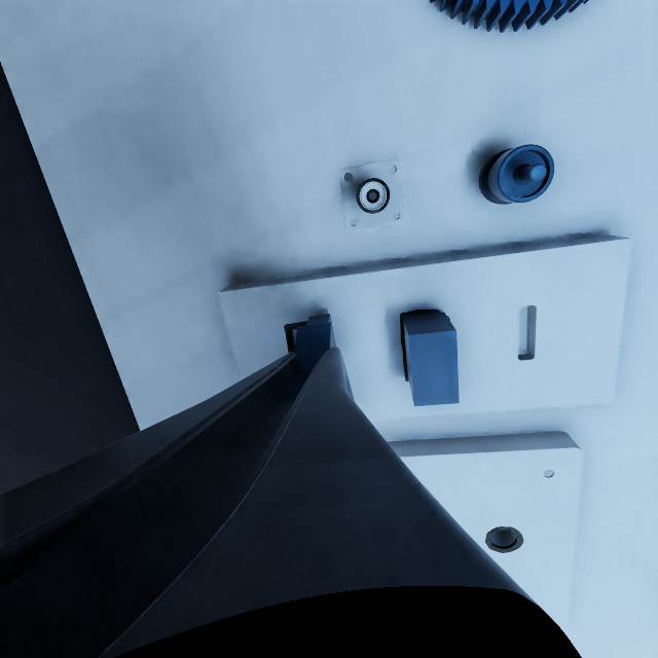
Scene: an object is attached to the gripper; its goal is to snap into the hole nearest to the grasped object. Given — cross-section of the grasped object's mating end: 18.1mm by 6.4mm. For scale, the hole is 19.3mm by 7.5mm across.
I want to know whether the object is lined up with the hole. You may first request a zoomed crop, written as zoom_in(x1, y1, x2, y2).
zoom_in(260, 260, 430, 430)
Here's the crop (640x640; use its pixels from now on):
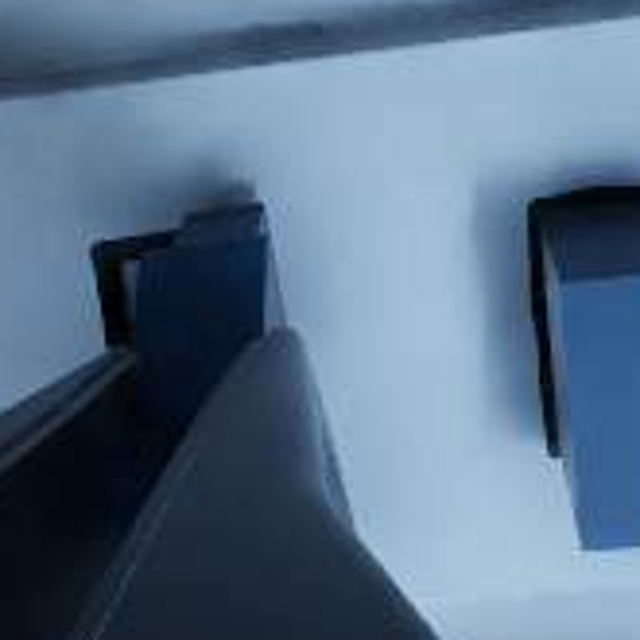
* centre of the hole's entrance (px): [180, 363]
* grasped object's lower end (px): [245, 311]
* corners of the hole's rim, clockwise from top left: [117, 262], [205, 252], [241, 460], [157, 467]
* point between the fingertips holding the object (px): [213, 382]
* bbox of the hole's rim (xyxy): [117, 252, 241, 467]
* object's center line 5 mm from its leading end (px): [239, 339]
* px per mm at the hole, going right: 11.8
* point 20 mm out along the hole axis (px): [135, 478]
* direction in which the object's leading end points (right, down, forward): [0.09, -0.41, 0.91]
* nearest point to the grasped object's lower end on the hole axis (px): [174, 380]
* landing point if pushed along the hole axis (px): [250, 295]

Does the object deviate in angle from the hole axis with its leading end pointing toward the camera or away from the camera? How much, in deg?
toward, 4°

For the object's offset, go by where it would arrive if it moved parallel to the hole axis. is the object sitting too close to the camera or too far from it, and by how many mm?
too close to the camera, 8 mm

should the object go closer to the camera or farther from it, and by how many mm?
farther from the camera, 8 mm

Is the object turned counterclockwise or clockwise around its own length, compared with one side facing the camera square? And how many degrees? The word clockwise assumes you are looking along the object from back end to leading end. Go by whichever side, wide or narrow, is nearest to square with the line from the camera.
counterclockwise, 22°

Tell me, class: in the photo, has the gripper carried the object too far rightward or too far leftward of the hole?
It has carried it too far rightward.

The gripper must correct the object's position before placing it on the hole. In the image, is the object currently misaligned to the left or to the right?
To the right

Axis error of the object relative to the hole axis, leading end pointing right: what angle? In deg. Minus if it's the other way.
-2

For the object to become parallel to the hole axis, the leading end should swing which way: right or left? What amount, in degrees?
right, 2°
